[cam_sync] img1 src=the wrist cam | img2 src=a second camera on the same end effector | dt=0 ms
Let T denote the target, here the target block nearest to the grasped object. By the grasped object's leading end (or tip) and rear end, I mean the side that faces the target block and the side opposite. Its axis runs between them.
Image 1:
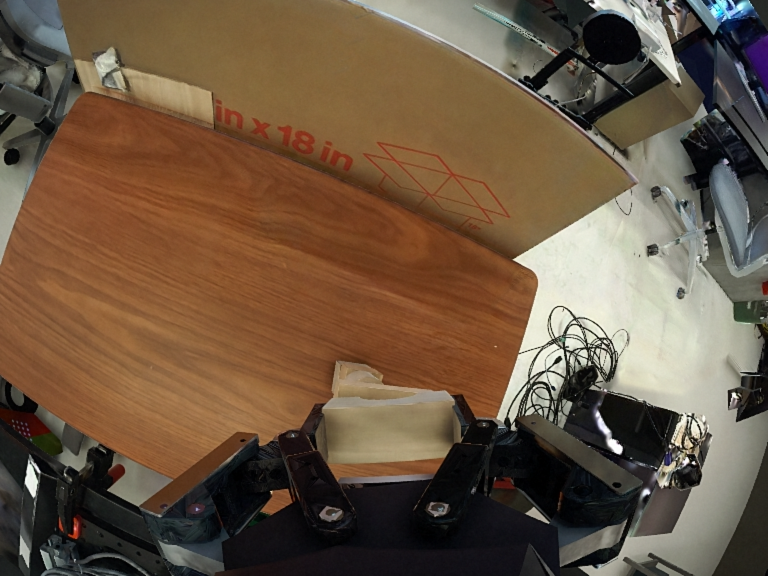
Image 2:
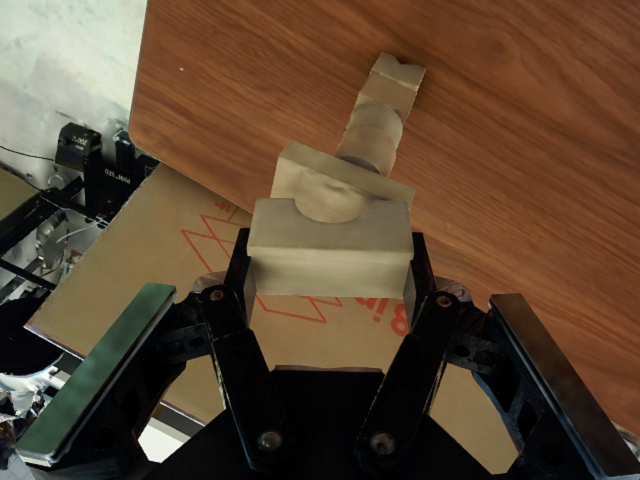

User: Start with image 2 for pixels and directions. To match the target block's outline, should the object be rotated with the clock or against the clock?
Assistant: with

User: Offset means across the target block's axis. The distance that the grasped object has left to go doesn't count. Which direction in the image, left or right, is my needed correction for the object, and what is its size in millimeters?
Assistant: Left, 1.6 mm
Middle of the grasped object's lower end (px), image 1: (390, 420)
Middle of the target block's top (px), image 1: (387, 413)
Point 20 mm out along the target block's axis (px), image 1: (397, 424)
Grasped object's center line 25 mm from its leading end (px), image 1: (390, 432)
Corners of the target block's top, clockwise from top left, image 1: (338, 382), (440, 394), (431, 440), (331, 432)
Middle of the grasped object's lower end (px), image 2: (331, 223)
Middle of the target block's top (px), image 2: (335, 206)
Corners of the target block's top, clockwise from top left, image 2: (277, 155), (411, 208), (388, 254), (267, 205)
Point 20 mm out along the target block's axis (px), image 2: (321, 234)
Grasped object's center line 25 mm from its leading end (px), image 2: (329, 268)
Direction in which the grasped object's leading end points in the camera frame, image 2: [0.04, -0.73, 0.69]
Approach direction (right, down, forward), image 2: [0.31, -0.63, 0.71]
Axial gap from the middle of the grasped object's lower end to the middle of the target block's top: 11.6 mm
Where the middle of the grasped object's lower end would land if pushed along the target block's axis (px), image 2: (338, 207)
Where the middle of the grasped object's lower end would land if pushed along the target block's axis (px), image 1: (384, 414)
